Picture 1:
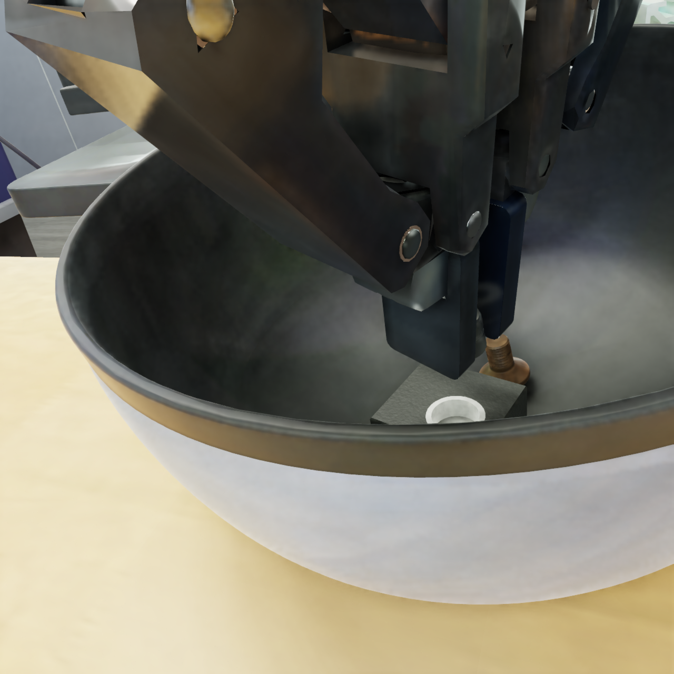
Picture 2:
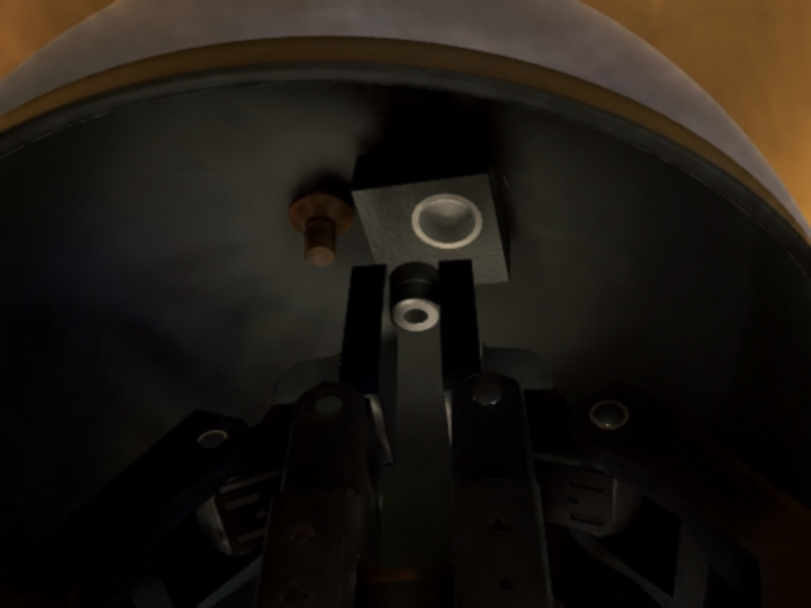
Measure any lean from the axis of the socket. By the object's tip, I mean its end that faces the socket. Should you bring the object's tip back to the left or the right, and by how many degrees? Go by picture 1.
The left, 6°

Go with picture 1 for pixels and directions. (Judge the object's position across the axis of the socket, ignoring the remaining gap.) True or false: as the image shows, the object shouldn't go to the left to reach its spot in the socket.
False

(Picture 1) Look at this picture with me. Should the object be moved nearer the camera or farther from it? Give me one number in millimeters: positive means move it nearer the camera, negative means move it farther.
+4 mm
